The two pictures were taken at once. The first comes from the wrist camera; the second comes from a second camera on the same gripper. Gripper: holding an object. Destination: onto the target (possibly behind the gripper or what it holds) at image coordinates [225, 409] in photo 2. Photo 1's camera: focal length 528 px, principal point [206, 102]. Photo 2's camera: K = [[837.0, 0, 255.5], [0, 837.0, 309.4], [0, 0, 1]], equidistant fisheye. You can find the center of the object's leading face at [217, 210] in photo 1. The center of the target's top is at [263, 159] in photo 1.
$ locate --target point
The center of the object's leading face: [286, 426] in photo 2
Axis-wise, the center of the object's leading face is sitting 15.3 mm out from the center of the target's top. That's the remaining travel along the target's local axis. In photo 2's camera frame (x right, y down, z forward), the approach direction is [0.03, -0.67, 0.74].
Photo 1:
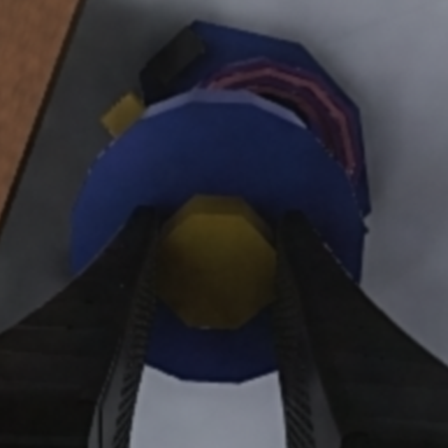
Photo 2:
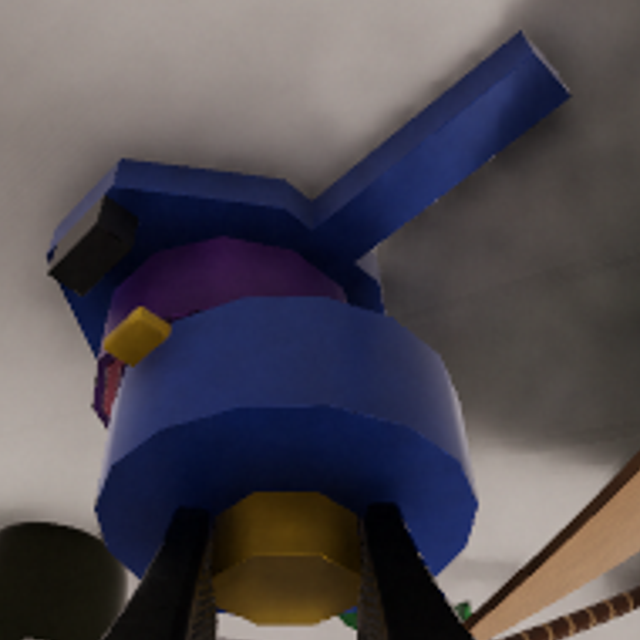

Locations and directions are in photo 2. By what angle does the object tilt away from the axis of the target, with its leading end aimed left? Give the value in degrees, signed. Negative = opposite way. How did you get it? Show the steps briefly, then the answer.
Leading end at [286, 426]
30 mm back along its center line: [286, 548]
If it were straight, that would be at [285, 550]
The difference has a component of 0.9 px right
At about 5.44 px/mm, that's 0.9 / 5.44 = 0.2 mm
Its back end leans asin(0.2 / 30) = 0° that way
Answer: 0
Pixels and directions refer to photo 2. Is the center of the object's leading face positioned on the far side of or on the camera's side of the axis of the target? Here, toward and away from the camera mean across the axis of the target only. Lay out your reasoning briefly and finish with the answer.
Photo 2: leading end at [286, 426], target at [225, 409]
Photo 1: leading end at [217, 210], target at [263, 159]
Let g be the gap along the axis, d the offset away from photo 2's camera, and s the offset to the right in photo 2
s ≈ 13.2 mm
In photo 2 it looks 2.7 mm out along the axis: 0.76 g + 0.65 d - 0.03 s = 2.7
In photo 1 it looks 8.9 mm out along the axis: 0.23 g - 0.86 d - 0.45 s = 8.9
Solving: g = 15.3 mm, d = -13.2 mm
Answer: camera's side
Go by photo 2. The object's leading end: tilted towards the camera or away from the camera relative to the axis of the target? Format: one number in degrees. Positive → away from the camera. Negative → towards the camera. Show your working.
Leading end at [286, 426]
30 mm back along its center line: [286, 548]
If it were straight, that would be at [285, 550]
The difference has a component of 1.9 px towards the camera
At about 2.8 px/mm, that's 1.9 / 2.8 = 0.7 mm
Its back end leans asin(0.7 / 30) = 1° that way, so its leading end points away from the camera
Answer: 1
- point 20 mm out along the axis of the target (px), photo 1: [269, 175]
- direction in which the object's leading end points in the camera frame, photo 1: [0.03, -0.14, 0.99]
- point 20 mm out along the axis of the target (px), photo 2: [221, 479]
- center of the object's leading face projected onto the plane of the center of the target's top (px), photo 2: [286, 372]
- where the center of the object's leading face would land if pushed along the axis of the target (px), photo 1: [217, 195]
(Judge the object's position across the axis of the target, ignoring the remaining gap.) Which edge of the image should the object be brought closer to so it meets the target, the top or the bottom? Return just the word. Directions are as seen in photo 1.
top
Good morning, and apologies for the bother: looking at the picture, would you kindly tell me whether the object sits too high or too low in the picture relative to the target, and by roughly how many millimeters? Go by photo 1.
Too low, by 11.6 mm
